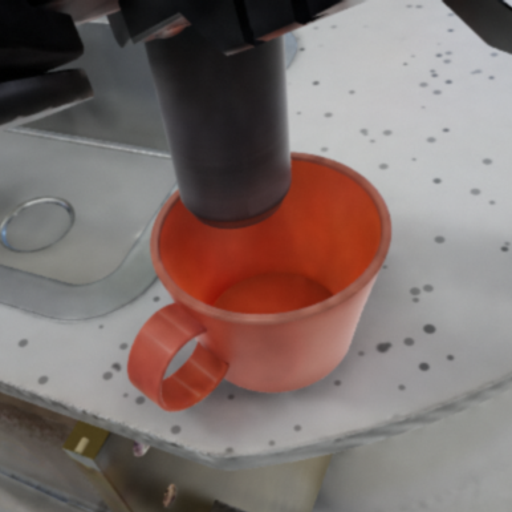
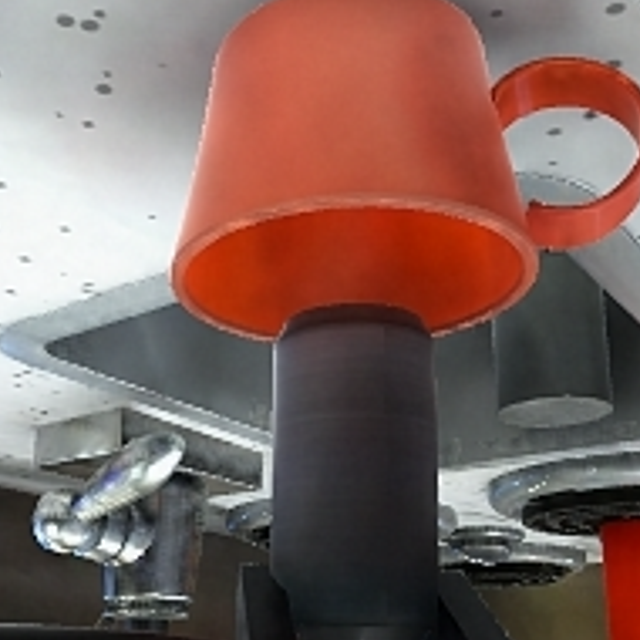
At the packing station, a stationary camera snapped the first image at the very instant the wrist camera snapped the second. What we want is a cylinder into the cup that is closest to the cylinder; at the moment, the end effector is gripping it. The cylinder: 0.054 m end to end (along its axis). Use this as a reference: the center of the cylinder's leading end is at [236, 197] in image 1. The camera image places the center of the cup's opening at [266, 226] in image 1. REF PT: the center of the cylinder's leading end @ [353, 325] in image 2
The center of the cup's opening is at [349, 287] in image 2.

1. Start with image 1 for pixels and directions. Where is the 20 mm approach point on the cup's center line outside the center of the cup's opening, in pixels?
[261, 155]
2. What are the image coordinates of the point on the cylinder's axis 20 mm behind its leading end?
[226, 122]
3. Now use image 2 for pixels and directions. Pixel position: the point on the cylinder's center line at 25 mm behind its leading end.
[353, 468]
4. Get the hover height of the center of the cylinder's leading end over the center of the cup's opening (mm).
2.2
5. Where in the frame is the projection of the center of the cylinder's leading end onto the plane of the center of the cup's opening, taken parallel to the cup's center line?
[353, 313]
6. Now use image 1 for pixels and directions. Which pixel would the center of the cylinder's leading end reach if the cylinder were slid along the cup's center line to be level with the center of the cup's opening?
[237, 204]
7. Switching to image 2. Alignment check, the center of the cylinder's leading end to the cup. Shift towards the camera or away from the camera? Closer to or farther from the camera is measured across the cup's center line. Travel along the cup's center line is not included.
Towards
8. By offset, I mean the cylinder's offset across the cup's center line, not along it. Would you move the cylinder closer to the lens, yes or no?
Yes
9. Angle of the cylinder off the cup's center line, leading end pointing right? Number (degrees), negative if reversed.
1
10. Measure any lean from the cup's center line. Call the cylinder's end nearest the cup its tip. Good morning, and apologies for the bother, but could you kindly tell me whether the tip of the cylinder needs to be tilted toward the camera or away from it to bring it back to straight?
Away
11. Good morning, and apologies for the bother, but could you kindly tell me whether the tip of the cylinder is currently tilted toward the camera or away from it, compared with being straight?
Toward
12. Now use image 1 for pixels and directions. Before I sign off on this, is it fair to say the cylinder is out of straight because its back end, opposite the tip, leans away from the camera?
Yes
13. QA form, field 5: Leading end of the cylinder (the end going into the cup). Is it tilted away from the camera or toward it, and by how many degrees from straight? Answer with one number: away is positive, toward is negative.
-3°
